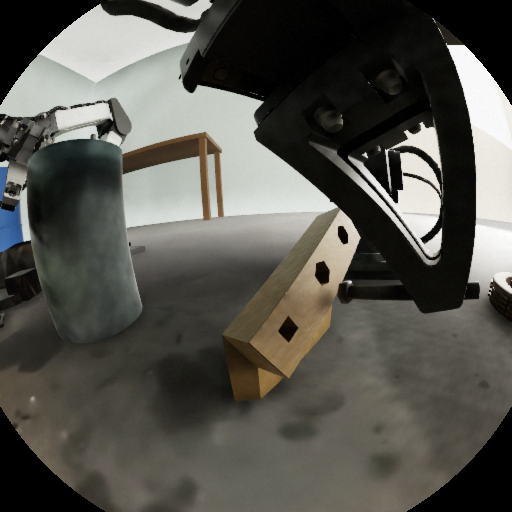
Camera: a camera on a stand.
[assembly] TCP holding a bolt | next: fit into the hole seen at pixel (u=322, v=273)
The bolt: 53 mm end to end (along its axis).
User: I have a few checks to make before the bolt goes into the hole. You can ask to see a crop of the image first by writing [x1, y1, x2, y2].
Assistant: [280, 210, 410, 340]
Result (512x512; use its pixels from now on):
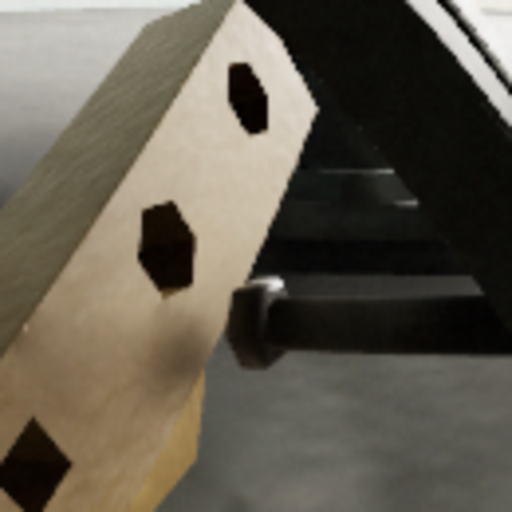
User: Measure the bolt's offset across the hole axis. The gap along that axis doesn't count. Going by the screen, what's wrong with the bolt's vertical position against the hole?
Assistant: It's low
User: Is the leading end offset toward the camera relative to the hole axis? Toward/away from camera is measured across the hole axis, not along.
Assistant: no
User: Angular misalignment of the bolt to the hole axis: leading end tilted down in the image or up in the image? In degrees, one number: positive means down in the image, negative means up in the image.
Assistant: -7
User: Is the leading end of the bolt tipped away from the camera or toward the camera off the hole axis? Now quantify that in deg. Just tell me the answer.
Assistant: toward, 2°
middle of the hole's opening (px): [168, 248]
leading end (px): [243, 323]
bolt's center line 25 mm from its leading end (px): [478, 325]
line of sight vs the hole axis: 53°
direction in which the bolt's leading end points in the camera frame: [-0.59, 0.08, 0.80]
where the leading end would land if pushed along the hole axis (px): [208, 326]
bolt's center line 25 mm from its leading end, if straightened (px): [474, 293]
